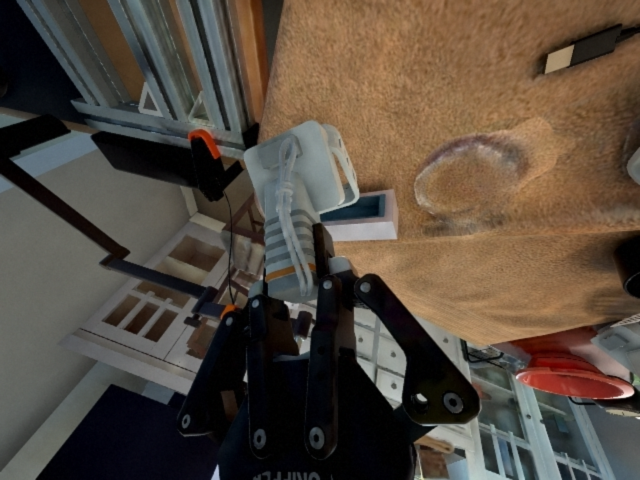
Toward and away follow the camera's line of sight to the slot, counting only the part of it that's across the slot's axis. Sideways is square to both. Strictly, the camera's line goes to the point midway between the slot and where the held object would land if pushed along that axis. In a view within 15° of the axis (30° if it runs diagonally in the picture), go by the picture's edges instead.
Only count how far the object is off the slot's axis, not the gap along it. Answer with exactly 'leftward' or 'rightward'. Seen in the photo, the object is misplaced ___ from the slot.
leftward
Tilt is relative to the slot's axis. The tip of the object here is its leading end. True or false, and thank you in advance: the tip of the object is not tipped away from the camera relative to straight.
False
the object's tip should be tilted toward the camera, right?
yes
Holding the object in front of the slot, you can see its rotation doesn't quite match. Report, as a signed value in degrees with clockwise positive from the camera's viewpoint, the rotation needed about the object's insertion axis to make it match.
+13 degrees
